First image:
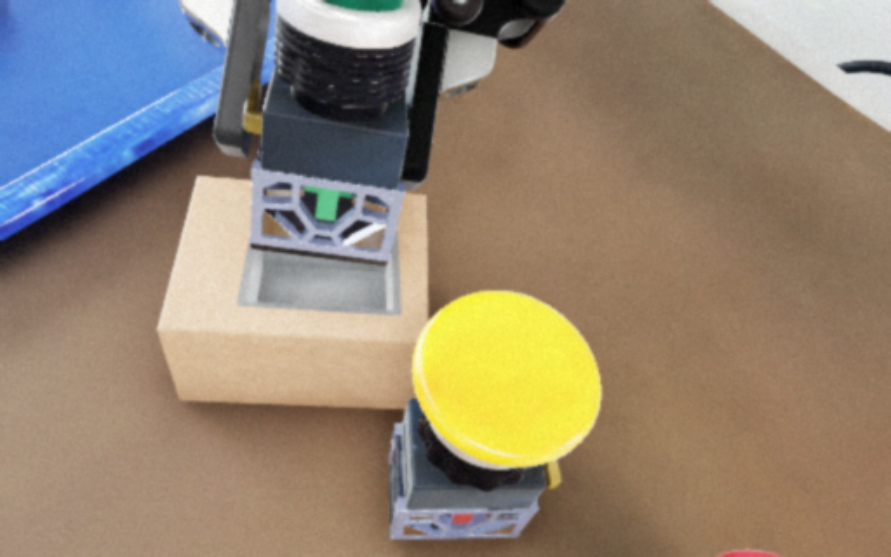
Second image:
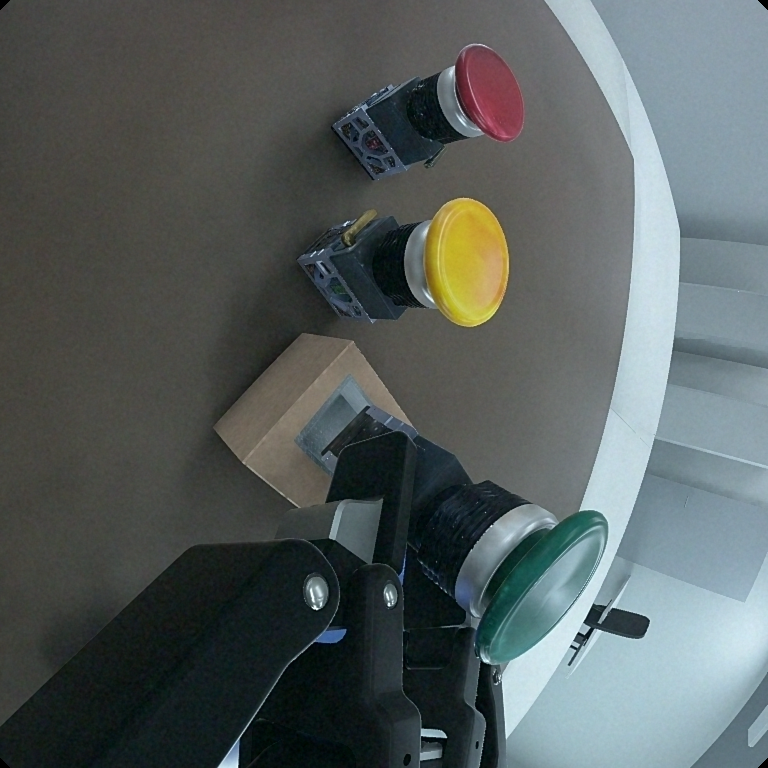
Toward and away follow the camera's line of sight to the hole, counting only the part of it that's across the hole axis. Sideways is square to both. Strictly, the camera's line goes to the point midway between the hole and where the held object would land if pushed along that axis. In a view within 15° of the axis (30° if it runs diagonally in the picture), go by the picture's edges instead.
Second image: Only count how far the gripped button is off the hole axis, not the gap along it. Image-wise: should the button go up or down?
Up
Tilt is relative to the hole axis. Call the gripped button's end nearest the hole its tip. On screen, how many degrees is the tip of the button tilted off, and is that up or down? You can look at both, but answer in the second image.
7°, up
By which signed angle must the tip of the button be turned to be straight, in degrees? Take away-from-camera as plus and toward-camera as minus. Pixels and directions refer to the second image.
-6°
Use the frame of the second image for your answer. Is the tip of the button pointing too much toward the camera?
No
